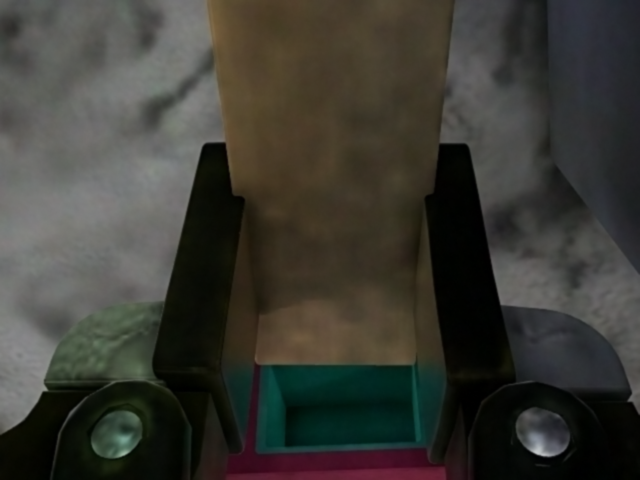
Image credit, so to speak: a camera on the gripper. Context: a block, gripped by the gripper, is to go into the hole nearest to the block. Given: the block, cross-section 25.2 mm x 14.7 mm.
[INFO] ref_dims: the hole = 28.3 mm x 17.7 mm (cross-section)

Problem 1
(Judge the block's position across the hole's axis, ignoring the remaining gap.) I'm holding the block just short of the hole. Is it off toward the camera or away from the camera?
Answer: It's off away from the camera.
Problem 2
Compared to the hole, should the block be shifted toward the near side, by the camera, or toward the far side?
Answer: Toward the near side, 2 mm.
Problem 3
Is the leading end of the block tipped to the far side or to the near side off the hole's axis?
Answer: Near side
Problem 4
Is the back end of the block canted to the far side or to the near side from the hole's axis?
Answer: Far side
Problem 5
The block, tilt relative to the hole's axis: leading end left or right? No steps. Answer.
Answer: Left
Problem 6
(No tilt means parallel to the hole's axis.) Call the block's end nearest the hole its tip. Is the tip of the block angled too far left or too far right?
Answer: Too far left
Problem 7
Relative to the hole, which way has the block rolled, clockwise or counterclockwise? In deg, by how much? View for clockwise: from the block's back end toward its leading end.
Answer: Clockwise, 1°
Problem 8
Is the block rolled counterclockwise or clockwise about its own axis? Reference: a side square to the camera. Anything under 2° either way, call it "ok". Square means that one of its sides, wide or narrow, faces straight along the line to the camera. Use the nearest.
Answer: ok
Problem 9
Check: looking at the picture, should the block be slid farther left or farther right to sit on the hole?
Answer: Farther left
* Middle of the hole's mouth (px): (341, 398)
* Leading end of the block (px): (335, 331)
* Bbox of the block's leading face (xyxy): [255, 299, 415, 366]
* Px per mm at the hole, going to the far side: 5.0
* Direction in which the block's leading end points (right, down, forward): [0.02, 0.76, 0.65]
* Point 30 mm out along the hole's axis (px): (326, 315)
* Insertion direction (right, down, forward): [0.11, 0.61, 0.78]
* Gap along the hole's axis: 21 mm
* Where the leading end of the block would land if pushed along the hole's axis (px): (344, 386)
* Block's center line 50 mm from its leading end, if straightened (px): (294, 94)
